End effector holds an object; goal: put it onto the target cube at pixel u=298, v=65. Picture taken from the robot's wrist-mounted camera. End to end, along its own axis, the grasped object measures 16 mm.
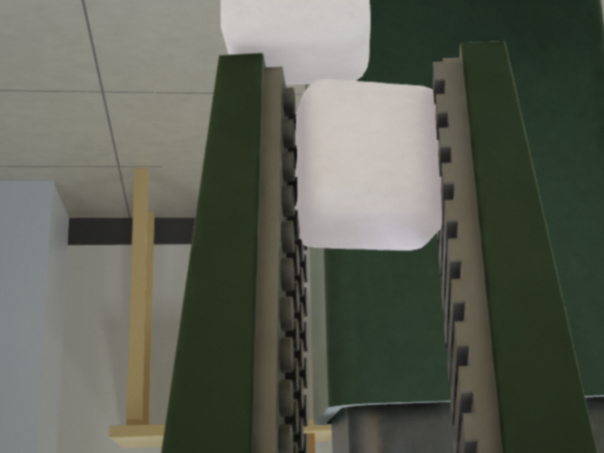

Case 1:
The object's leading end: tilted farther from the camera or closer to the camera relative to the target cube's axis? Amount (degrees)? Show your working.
Leading end at (366, 100)
10 mm back along its center line: (369, 181)
If it were straight, that would be at (370, 185)
The difference has a component of 3.1 px closer to the camera
At about 2.5 px/mm, that's 3.1 / 2.5 = 1.2 mm
Its tail end leans asin(1.2 / 10) = 7° that way, so its leading end points farther from the camera
Final answer: Farther, 7°
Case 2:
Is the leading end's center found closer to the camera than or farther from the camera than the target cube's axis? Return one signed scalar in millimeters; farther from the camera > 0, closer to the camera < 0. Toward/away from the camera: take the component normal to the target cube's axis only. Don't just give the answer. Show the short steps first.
Leading end at (366, 100), target cube at (298, 65)
Gap along the axis ≈ 3.4 mm
Pushed straight on, it lands at (364, 72)
Its miss has a component of 9.1 px farther from the camera
Scale that way ≈ 3.31 px/mm
Offset = 9.1 / 3.31 = 2.7 mm
Final answer: 2.7
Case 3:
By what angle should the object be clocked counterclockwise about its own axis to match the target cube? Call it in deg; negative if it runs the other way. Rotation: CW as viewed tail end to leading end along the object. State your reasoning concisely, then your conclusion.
Across its leading end, its midline runs from (298, 96) to (432, 104)
Matched to the target cube, that would run from (297, 102) to (434, 98)
So it's rolled about 11° clockwise
Final answer: 11
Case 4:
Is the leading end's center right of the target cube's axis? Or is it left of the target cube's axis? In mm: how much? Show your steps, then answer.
Leading end at (366, 100), target cube at (298, 65)
Gap along the axis ≈ 3.4 mm
Pushed straight on, it lands at (364, 72)
Its miss has a component of 65.8 px right
Scale that way ≈ 8.84 px/mm
Offset = 65.8 / 8.84 = 7.4 mm
Final answer: Right, 7.4 mm
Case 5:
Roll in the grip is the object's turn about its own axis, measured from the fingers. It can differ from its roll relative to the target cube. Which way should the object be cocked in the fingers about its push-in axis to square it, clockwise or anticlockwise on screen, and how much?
anticlockwise, 14°
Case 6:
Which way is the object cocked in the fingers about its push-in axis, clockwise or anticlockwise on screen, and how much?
clockwise, 14°
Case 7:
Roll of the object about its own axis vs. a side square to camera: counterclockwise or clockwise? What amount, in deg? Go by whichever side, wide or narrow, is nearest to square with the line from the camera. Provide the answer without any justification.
Clockwise, 13°
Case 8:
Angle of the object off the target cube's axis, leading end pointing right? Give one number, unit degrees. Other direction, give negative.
0
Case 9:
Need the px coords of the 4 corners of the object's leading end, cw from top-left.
(306, 69), (446, 79), (419, 128), (290, 120)
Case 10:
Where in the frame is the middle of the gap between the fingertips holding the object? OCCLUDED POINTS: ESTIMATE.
(366, 134)
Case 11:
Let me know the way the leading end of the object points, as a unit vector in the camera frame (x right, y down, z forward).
[-0.03, -0.89, 0.46]
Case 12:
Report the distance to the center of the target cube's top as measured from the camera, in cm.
12.0 cm
